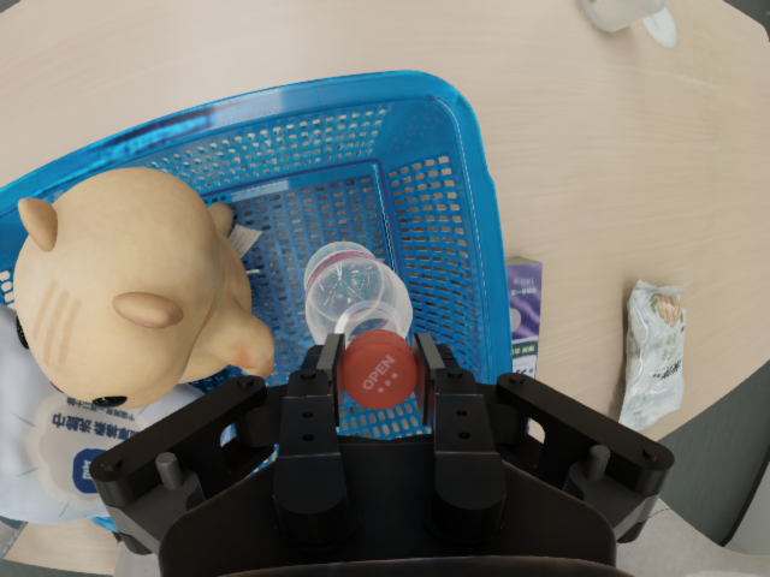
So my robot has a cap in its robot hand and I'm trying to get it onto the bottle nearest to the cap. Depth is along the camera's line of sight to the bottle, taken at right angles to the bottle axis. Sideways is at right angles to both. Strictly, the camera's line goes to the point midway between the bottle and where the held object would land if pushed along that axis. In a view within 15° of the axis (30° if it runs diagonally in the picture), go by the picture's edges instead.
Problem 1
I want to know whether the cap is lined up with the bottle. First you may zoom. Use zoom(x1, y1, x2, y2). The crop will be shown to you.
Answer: zoom(310, 290, 450, 430)
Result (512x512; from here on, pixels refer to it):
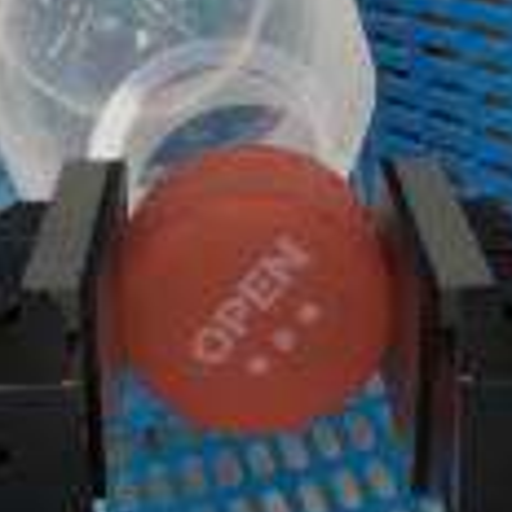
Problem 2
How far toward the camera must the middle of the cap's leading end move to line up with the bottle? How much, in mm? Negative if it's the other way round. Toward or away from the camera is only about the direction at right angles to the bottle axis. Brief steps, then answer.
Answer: Leading end at (251, 267), bottle at (220, 167)
Gap along the axis ≈ 18.2 mm
Pushed straight on, it lands at (224, 209)
Its miss has a component of 39.3 px away from the camera
Scale that way ≈ 7.56 px/mm
Offset = 39.3 / 7.56 = 5.2 mm
=> 5.2
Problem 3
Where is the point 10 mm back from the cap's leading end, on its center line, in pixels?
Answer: (253, 303)
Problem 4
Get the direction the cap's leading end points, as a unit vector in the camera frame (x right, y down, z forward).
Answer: [-0.03, -0.20, 0.98]
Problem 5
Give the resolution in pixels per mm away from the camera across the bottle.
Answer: 7.6
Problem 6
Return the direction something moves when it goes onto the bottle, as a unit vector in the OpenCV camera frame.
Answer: [-0.20, -0.21, 0.96]
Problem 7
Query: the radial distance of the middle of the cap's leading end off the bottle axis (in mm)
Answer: 5.5
